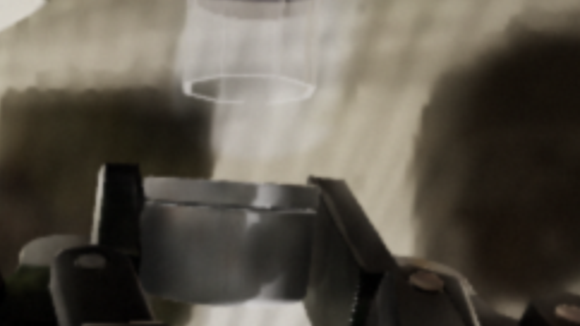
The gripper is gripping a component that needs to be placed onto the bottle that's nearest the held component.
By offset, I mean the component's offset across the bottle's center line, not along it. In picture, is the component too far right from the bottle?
No

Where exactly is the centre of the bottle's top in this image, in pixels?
(247, 90)

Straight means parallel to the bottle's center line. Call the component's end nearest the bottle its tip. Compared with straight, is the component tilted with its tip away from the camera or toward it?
It's tilted with its tip toward the camera.

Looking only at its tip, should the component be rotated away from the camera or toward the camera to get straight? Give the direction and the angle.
Away from the camera, 7°

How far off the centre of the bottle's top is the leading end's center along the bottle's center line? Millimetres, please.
19.3 mm

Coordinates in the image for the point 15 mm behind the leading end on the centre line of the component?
(226, 264)

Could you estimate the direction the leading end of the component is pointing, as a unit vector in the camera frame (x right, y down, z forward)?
[0.05, -1.00, -0.04]

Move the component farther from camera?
Yes

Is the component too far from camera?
No

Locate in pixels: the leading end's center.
(230, 181)

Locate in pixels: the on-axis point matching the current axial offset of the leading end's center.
(242, 189)

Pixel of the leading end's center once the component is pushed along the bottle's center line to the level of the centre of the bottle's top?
(236, 75)
